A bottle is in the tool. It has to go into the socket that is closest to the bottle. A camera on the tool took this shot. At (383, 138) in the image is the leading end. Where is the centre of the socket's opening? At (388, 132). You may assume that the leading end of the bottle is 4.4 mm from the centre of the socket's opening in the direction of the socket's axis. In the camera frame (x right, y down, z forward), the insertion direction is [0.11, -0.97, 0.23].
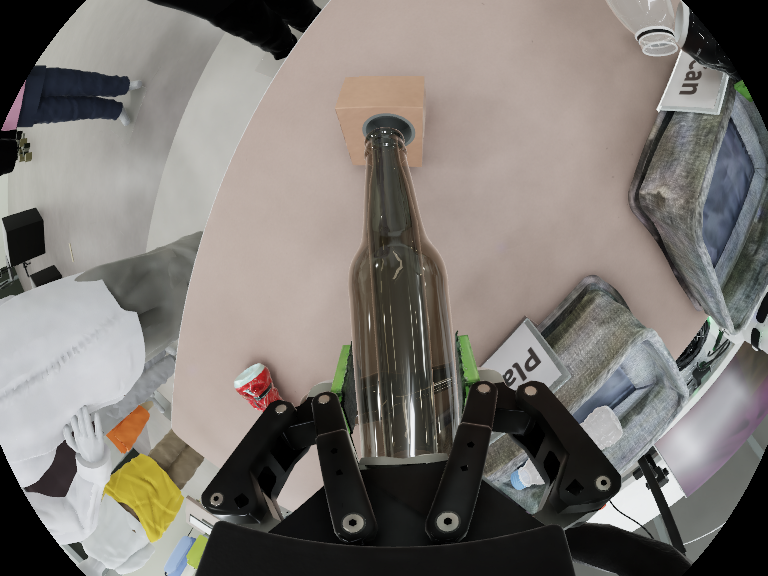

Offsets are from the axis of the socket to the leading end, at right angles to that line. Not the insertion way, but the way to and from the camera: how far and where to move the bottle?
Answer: 2 mm closer to the camera

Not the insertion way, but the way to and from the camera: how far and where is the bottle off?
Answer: 2 mm too far from the camera

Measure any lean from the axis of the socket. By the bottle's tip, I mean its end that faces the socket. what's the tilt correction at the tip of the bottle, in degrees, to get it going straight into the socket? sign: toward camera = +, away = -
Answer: -1.8°

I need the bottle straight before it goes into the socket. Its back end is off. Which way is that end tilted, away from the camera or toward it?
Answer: Away from the camera.

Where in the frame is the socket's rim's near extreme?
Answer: (391, 116)

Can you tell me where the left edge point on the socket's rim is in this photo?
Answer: (365, 129)

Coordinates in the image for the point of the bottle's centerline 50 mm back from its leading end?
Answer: (390, 205)

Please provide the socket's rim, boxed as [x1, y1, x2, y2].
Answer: [365, 115, 411, 146]

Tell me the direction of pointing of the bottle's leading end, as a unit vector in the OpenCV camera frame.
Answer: [-0.08, -0.98, 0.18]

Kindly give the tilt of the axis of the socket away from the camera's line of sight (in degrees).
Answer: 45.8 degrees

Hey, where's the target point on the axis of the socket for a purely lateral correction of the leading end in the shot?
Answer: (387, 136)

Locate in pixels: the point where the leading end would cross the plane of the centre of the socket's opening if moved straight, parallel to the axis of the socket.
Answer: (384, 134)
